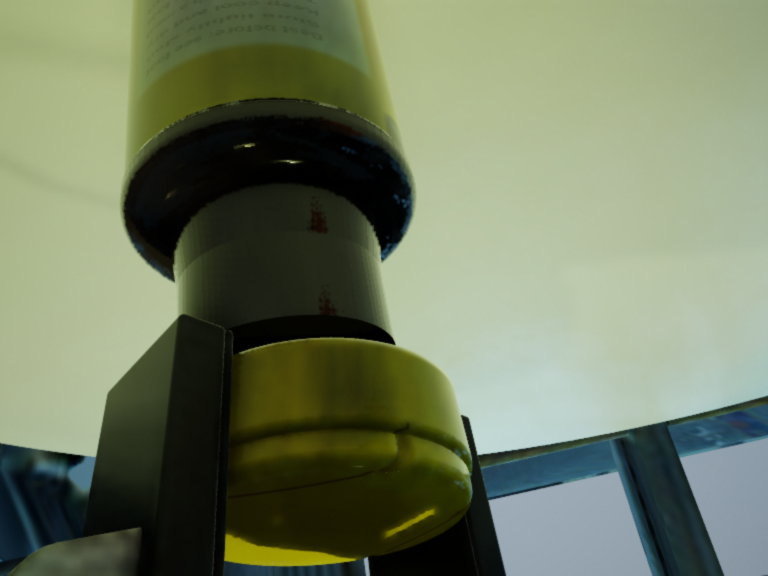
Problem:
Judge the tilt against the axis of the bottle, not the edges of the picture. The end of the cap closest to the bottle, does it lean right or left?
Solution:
It leans right.
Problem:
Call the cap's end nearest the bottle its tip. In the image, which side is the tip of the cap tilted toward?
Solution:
Right
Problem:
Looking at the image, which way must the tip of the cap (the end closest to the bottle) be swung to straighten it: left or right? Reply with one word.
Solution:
left
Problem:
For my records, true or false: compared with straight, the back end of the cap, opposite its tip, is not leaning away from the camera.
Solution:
True
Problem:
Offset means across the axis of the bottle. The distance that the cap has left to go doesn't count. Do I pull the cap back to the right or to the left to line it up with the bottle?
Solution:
left
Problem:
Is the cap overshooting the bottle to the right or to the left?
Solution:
right
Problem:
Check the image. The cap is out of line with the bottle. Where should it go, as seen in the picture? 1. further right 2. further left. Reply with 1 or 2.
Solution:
2
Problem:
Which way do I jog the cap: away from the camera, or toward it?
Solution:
away
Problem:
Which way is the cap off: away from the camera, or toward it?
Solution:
toward
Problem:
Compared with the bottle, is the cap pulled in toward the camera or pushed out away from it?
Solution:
Pulled in
